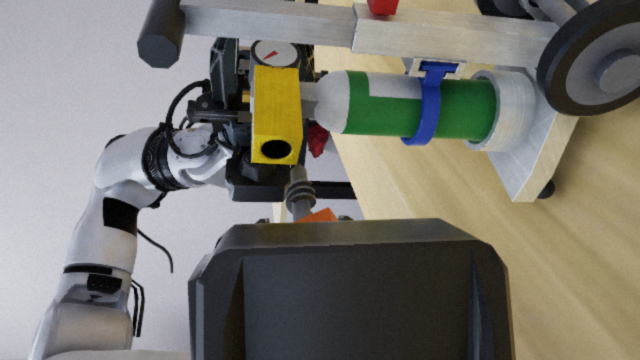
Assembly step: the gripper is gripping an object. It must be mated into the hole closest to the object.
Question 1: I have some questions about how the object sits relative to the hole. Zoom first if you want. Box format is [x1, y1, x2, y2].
[230, 120, 360, 250]
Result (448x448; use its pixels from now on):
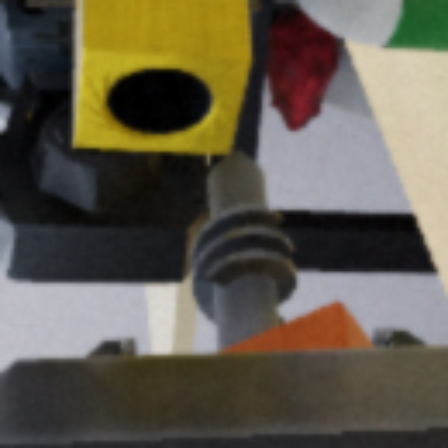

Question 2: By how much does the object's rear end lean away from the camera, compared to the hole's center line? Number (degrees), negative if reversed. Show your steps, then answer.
If it were straight, the object would be seen about 54° from end-on
It's seen about 38° from end-on
Its rear end leans 54 - 38 = 16° nearer to the camera, so its leading end points further from the camera
Final answer: -16

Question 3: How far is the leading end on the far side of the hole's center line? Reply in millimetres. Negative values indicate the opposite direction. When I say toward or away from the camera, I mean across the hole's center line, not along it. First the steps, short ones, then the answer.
Leading end at [235, 157], hole at [159, 104]
Gap along the axis ≈ 2.9 mm
Pushed straight in, it lands at [233, 138]
Its miss has a component of 38.0 px further from the camera
Scale that way ≈ 4.93 px/mm
Offset = 38.0 / 4.93 = 7.7 mm
Final answer: +7.7

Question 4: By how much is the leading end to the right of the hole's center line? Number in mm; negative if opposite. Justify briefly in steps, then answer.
Leading end at [235, 157], hole at [159, 104]
Gap along the axis ≈ 2.9 mm
Pushed straight in, it lands at [233, 138]
Its miss has a component of 72.3 px to the right
Scale that way ≈ 8.05 px/mm
Offset = 72.3 / 8.05 = 9.0 mm
Final answer: +9.0
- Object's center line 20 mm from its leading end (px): [243, 264]
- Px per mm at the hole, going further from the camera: 5.1
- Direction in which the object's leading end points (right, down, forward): [-0.08, -0.64, 0.76]
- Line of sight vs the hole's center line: 51°
